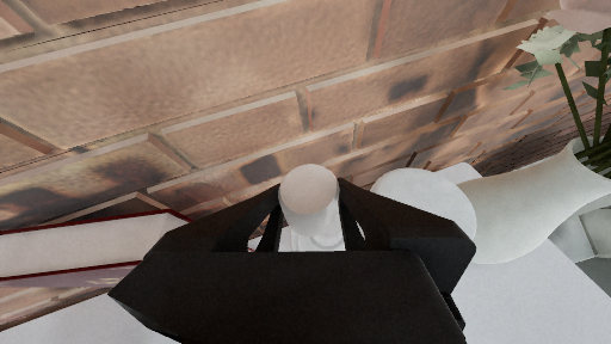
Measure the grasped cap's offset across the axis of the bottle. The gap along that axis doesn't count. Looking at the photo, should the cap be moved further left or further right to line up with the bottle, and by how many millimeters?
Further right, 11.1 mm
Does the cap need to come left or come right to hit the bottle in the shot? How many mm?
Right, 11.1 mm
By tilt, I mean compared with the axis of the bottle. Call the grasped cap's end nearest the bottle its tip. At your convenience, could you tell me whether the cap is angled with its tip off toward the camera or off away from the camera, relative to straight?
Toward
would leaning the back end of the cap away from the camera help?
no
